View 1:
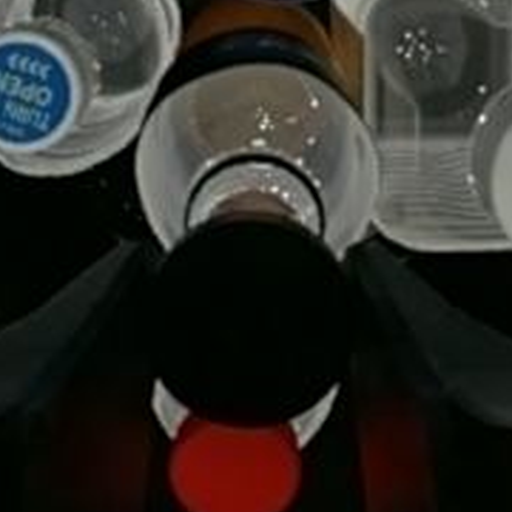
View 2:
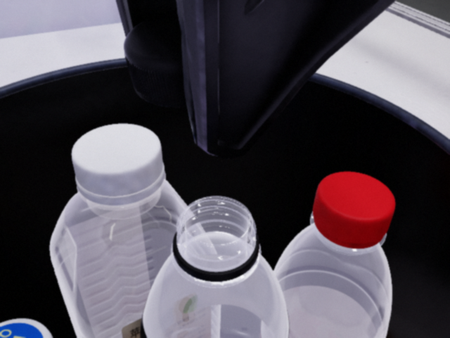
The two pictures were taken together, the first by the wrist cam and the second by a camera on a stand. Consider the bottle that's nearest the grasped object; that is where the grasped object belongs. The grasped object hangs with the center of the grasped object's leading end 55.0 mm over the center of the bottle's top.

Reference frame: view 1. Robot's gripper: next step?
Swing the grasped object's tail end 10 degrees farther from the camera, pivoting on its leading end. Move the grasped object 7.5 mm farther from the camera. Then slide it straight on.
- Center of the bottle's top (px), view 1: (253, 241)
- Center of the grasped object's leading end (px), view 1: (250, 310)
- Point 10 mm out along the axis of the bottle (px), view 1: (252, 257)
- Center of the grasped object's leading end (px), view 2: (192, 73)
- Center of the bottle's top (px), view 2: (216, 219)
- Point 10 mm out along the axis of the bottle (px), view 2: (216, 197)
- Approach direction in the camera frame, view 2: [-0.02, 0.79, 0.61]
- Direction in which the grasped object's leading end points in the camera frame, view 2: [0.12, 0.73, 0.67]
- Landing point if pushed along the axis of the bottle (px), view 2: (196, 226)
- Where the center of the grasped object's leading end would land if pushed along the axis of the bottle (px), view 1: (256, 206)
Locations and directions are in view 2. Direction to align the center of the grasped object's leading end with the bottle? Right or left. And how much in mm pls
6.9 mm right
